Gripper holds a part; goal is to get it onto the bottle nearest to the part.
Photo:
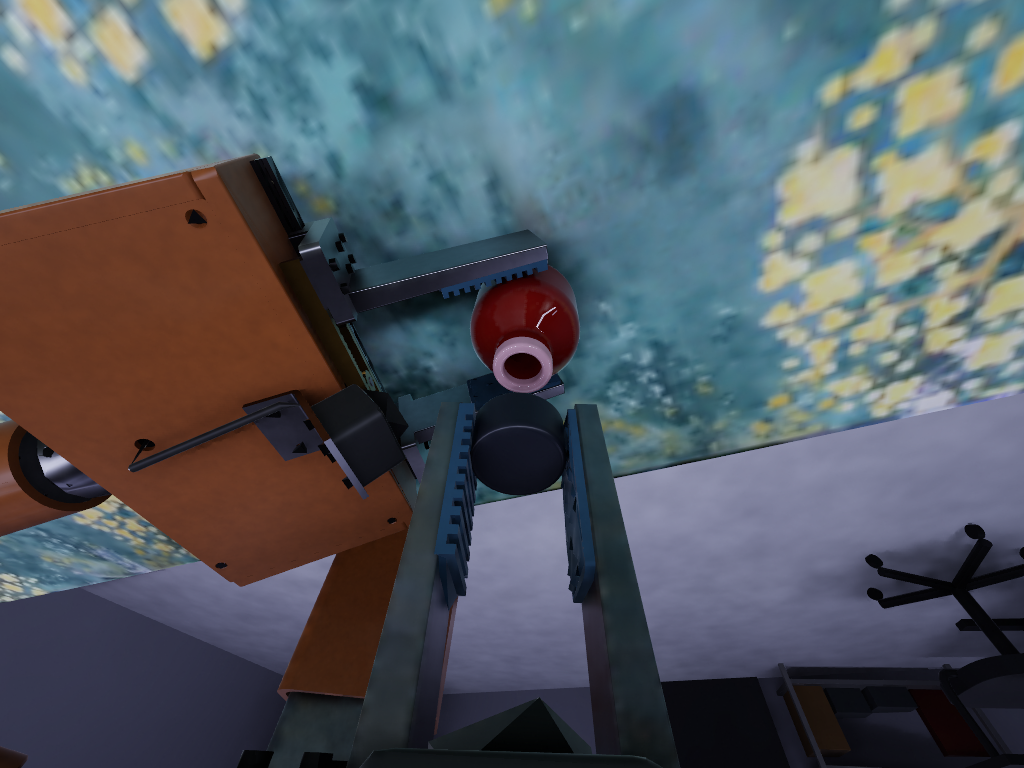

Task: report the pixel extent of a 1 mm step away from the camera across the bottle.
2.2

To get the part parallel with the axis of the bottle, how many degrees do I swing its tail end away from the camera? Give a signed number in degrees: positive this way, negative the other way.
+6

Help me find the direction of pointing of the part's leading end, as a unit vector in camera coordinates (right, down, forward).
[0.03, -0.53, 0.85]

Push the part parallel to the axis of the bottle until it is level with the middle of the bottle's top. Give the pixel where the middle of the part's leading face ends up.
(522, 363)

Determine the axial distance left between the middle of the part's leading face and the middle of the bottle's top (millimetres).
32.7 mm

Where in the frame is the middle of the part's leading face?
(518, 429)

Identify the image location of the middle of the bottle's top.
(522, 370)

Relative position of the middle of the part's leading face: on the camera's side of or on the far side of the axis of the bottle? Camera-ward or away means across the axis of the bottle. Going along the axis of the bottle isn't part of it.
Camera's side

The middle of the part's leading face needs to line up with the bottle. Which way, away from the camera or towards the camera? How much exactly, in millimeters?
Away, 3.1 mm
